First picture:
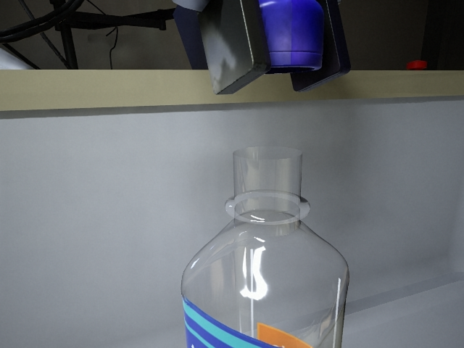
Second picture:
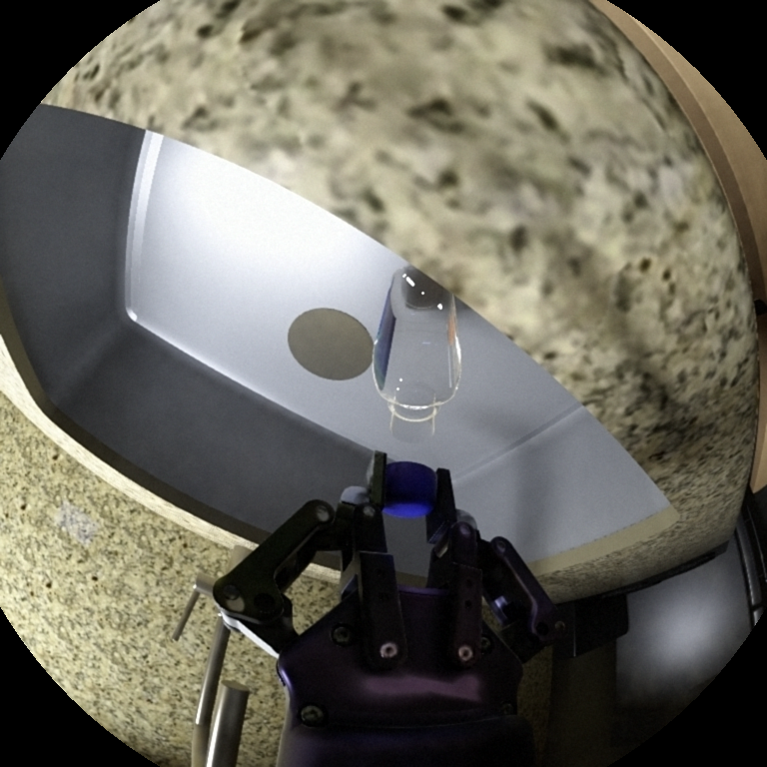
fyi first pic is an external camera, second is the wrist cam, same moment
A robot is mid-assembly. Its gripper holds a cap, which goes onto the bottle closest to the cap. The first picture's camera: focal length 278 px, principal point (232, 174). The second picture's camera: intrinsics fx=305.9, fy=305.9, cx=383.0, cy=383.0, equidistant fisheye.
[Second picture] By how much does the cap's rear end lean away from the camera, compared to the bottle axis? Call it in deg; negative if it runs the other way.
0

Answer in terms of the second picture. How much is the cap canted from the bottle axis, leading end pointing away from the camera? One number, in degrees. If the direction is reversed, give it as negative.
0

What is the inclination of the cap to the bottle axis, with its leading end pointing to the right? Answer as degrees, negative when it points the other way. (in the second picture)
0

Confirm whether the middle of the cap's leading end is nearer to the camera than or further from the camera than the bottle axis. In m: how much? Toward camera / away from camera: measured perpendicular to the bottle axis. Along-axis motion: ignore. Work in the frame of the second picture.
0.002 m further

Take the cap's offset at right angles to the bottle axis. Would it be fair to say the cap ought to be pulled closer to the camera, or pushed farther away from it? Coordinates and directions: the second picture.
pulled

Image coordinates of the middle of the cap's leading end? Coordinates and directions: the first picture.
(274, 70)

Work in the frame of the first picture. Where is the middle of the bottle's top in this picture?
(266, 199)

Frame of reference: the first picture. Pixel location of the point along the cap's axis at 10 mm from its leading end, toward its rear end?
(274, 38)

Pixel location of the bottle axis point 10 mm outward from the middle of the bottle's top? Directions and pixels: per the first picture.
(267, 174)

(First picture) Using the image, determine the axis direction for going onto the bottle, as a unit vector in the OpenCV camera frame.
[0.03, 0.96, 0.27]

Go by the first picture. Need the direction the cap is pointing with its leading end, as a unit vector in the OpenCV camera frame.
[0.03, 0.96, 0.27]

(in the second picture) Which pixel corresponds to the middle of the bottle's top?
(413, 406)

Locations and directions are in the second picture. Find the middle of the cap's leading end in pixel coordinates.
(408, 475)

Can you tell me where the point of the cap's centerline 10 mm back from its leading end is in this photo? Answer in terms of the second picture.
(406, 492)

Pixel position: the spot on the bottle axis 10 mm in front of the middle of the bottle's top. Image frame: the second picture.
(412, 419)

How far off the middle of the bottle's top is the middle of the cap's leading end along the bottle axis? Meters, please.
0.047 m

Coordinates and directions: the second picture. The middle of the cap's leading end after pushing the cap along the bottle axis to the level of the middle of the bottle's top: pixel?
(413, 409)

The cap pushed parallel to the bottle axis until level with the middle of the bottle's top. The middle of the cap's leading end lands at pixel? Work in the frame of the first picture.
(272, 200)
